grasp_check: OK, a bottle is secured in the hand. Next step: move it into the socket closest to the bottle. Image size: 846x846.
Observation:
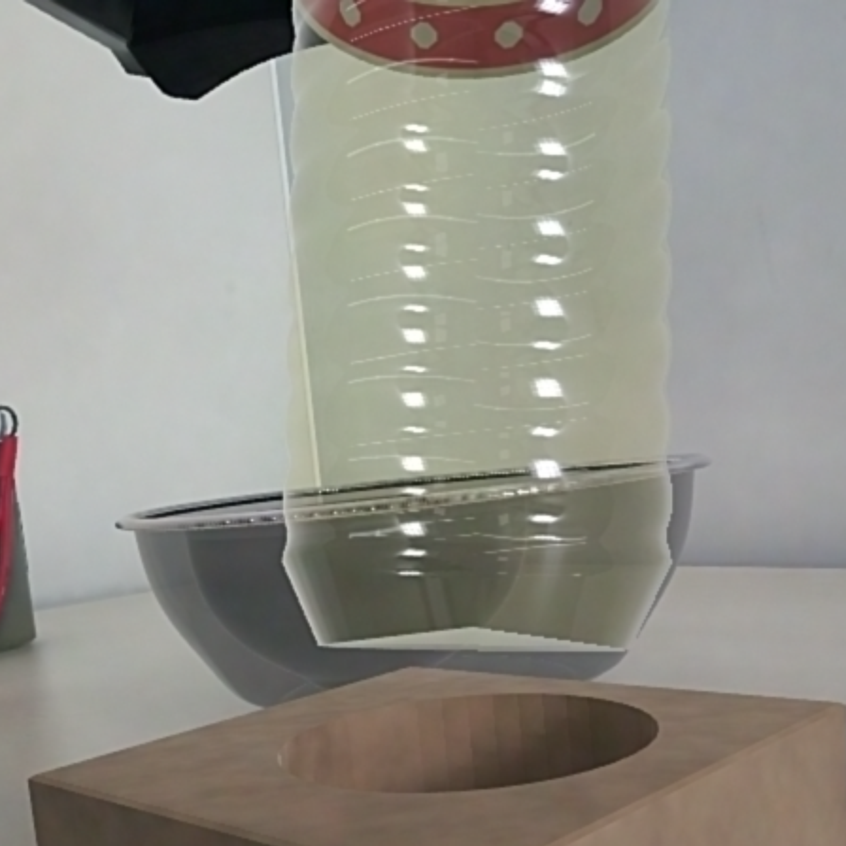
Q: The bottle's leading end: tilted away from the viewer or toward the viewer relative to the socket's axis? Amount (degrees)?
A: Toward, 11°
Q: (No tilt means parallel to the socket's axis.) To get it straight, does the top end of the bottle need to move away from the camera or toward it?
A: Toward
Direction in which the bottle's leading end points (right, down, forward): [-0.02, 1.00, -0.05]
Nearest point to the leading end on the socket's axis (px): (455, 645)
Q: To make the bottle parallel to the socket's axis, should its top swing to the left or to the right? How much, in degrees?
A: Left, 6°
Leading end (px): (472, 647)
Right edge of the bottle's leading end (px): (634, 650)
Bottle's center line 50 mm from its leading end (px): (475, 304)
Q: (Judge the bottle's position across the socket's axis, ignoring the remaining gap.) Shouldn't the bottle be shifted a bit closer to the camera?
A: No
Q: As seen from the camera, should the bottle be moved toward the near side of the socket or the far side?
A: far
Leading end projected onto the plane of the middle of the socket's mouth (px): (481, 741)
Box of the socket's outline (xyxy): [278, 693, 657, 792]
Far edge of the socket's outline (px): (461, 696)
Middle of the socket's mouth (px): (464, 736)
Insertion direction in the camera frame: [0.11, 0.99, 0.12]
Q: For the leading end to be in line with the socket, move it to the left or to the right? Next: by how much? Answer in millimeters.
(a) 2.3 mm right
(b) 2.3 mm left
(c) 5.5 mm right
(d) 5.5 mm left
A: b
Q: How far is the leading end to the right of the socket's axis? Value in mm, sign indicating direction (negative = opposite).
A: 2.3
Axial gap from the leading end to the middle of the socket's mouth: 13.7 mm
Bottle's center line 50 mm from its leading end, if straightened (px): (439, 292)
